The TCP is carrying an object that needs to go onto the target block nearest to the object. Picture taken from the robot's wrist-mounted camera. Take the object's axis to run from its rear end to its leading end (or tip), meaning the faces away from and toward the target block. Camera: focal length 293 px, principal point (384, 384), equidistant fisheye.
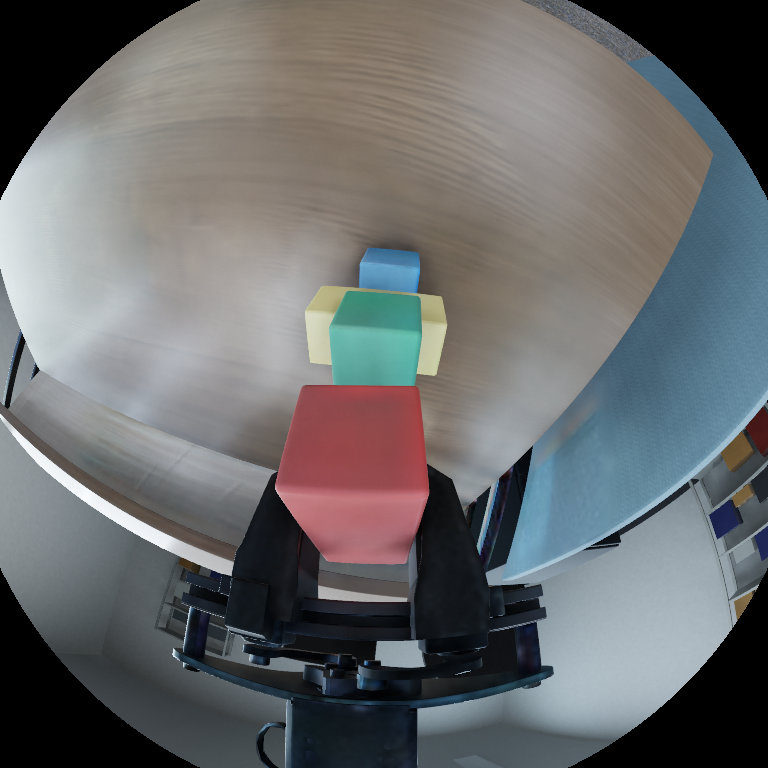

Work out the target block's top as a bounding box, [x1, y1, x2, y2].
[327, 326, 423, 450]

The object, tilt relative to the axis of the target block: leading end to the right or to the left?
left

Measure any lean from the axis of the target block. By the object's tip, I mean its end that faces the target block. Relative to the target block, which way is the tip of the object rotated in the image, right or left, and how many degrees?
Left, 5 degrees

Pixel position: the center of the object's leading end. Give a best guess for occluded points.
(365, 453)

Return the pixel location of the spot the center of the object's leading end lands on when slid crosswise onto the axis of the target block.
(363, 453)

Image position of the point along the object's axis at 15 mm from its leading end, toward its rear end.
(362, 495)

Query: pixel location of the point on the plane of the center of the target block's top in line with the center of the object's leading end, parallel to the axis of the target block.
(373, 399)

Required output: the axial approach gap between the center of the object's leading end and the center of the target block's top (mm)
24

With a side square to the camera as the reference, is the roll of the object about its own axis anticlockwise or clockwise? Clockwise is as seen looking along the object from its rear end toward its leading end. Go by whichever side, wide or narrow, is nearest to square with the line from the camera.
anticlockwise

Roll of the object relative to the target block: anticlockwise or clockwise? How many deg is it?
3° anticlockwise

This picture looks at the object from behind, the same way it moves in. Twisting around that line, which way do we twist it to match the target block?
Clockwise.

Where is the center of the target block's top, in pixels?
(372, 399)
